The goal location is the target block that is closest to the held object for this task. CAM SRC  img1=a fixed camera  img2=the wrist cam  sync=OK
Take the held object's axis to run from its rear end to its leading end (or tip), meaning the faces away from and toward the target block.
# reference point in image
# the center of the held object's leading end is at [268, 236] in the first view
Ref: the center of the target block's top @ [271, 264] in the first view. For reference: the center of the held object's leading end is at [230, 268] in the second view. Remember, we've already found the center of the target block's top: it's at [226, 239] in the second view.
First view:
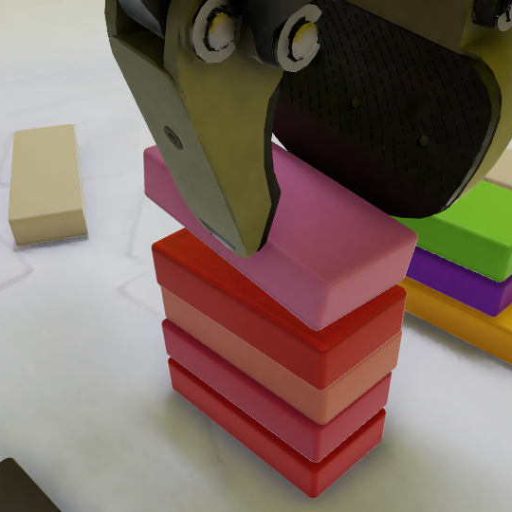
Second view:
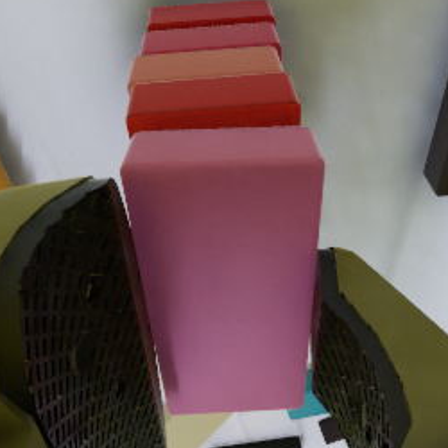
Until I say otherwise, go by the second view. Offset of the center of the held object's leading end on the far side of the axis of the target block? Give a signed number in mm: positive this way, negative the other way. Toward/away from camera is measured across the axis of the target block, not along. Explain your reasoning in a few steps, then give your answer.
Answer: The second view: leading end at [230, 268], target block at [226, 239]
The first view: leading end at [268, 236], target block at [271, 264]
Let g be the gap along the axis, d the offset away from the second view's camera, and s the offset to the right in the second view
s ≈ 0.2 mm
In the second view it looks 5.9 mm out along the axis: 0.71 g + 0.71 d = 5.9
In the first view it looks -0.5 mm across the axis (right is positive): -0.69 d - 0.72 s = -0.5
Solving: g = 7.8 mm, d = 0.5 mm
Answer: 0.5
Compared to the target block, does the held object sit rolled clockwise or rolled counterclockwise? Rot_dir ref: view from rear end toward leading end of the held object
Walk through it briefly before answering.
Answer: Across its leading end, its midline runs from [155, 272] to [303, 265]
Matched to the target block, that would run from [156, 273] to [303, 263]
So it's rolled about 2° clockwise
Answer: clockwise
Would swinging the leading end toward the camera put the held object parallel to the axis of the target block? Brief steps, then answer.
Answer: Leading end at [230, 268]
10 mm back along its center line: [230, 304]
If it were straight, that would be at [233, 310]
The difference has a component of 4.9 px toward the camera
At about 3.33 px/mm, that's 4.9 / 3.33 = 1.5 mm
Its rear end leans asin(1.5 / 10) = 9° that way, so its leading end points away from the camera
Answer: yes
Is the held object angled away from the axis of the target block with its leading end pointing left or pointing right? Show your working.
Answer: Leading end at [230, 268]
10 mm back along its center line: [230, 304]
If it were straight, that would be at [233, 310]
The difference has a component of 2.5 px left
At about 5.53 px/mm, that's 2.5 / 5.53 = 0.5 mm
Its rear end leans asin(0.5 / 10) = 3° that way, so its leading end points right
Answer: right
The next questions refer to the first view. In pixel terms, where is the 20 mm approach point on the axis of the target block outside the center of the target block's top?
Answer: [269, 188]
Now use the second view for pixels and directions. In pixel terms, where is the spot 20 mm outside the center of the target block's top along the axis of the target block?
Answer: [233, 318]
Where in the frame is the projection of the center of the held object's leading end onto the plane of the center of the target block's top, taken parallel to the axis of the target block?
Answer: [227, 241]
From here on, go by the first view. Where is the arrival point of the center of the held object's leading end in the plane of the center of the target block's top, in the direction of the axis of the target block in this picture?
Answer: [268, 264]
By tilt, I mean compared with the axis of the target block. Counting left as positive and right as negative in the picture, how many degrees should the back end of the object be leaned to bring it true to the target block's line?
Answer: 8°
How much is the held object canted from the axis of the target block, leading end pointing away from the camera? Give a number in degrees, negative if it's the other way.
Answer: 4
